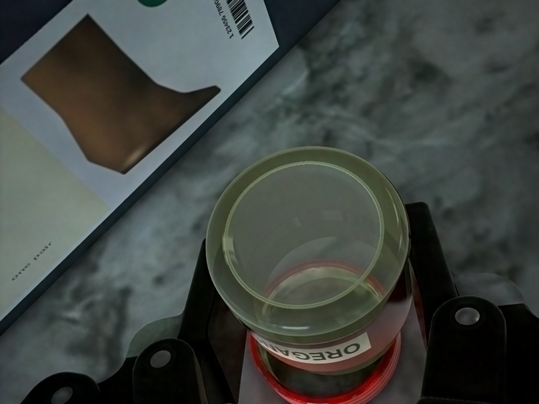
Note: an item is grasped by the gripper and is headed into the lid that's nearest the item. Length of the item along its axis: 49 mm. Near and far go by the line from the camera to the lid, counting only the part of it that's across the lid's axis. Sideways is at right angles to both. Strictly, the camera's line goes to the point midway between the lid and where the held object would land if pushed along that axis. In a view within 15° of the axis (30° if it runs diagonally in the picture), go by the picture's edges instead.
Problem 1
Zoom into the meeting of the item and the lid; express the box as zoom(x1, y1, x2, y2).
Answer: zoom(230, 124, 510, 404)
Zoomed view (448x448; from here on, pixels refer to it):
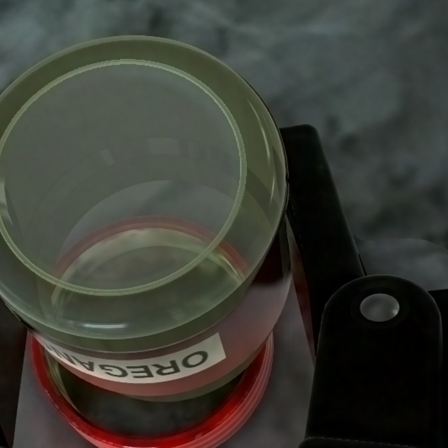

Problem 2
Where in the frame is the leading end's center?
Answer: (163, 285)

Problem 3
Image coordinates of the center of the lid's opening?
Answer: (145, 325)

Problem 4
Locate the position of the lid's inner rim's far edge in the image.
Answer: (96, 236)

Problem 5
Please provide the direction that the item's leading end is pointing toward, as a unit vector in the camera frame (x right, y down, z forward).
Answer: [0.22, 0.46, 0.86]

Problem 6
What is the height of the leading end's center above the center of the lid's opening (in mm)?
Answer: 9.9

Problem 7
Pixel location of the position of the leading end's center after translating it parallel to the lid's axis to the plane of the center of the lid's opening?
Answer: (171, 302)

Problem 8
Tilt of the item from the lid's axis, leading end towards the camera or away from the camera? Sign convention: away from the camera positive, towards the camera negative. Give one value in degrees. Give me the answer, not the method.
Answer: 1

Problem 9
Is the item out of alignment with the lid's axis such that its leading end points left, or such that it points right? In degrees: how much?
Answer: 1° left

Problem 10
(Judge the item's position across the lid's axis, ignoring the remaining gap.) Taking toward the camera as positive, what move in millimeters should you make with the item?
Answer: 1.3 mm

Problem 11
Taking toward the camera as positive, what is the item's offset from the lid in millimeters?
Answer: -1.3 mm

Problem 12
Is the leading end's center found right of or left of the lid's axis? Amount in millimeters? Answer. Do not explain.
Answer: 6.3 mm right

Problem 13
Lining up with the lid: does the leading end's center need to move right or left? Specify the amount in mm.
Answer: 6.3 mm left
